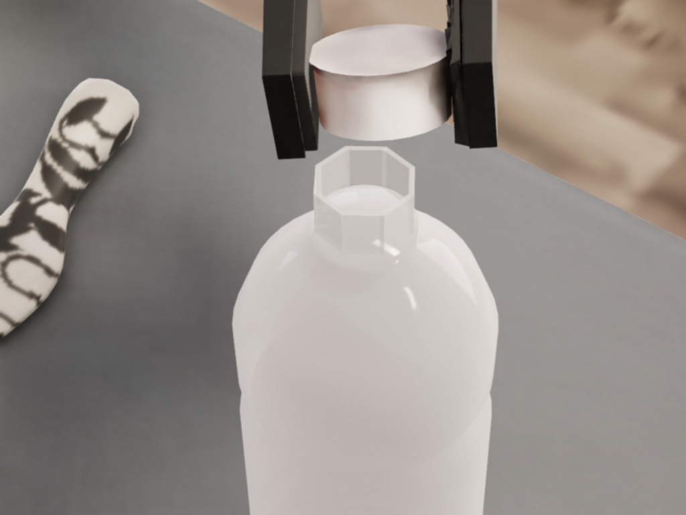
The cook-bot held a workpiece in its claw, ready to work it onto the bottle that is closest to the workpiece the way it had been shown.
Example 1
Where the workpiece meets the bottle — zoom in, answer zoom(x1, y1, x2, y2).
zoom(220, 0, 500, 280)
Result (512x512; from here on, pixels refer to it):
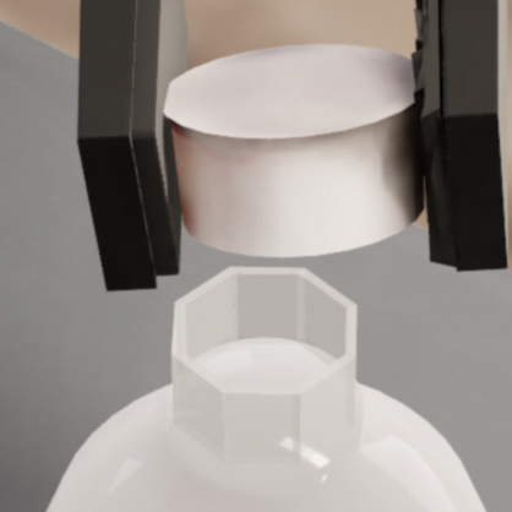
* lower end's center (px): [303, 210]
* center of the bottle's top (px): [264, 329]
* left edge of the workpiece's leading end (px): [182, 219]
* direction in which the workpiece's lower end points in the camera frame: [0.09, 0.90, 0.43]
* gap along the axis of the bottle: 21.2 mm
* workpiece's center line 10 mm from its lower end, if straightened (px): [304, 151]
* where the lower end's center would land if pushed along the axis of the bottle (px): [303, 328]
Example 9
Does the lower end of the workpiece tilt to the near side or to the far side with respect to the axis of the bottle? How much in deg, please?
20.0° to the near side
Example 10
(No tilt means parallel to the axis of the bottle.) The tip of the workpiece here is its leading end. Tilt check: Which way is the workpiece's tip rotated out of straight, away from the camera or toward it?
The tip is rotated 20.0° toward the camera.
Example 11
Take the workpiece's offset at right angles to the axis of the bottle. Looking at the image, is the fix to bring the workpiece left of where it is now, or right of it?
The fix is to bring it left.
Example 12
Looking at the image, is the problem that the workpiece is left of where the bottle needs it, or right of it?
It's right of it.
